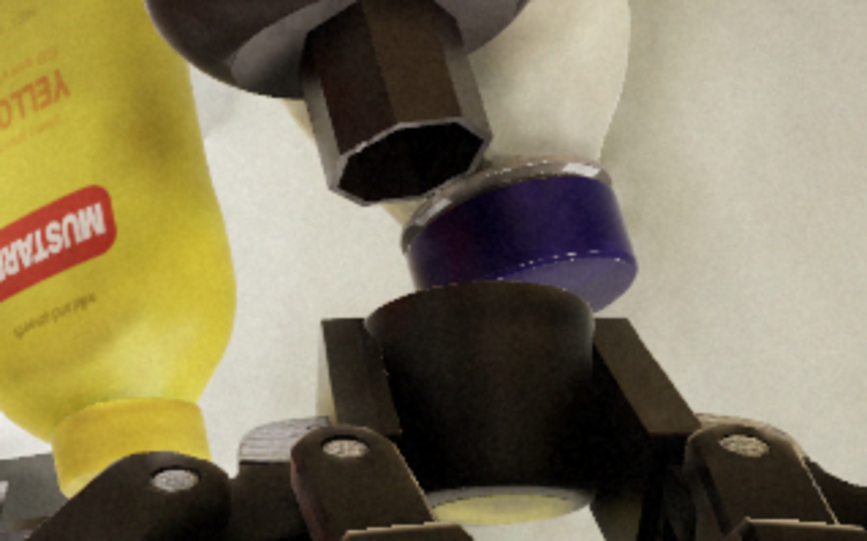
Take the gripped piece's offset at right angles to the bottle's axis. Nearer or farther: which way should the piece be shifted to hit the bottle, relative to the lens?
Farther

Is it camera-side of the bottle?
Yes.

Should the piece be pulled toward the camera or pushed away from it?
pushed

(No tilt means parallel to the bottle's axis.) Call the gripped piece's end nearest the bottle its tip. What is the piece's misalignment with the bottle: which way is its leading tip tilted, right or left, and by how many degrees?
Right, 11.5 degrees

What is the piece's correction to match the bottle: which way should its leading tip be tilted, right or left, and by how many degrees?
Left, 11.5 degrees

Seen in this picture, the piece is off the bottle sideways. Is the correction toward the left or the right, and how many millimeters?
Toward the left, 3 mm

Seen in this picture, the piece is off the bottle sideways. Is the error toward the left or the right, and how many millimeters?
Toward the right, 3 mm

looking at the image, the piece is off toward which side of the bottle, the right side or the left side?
the right side
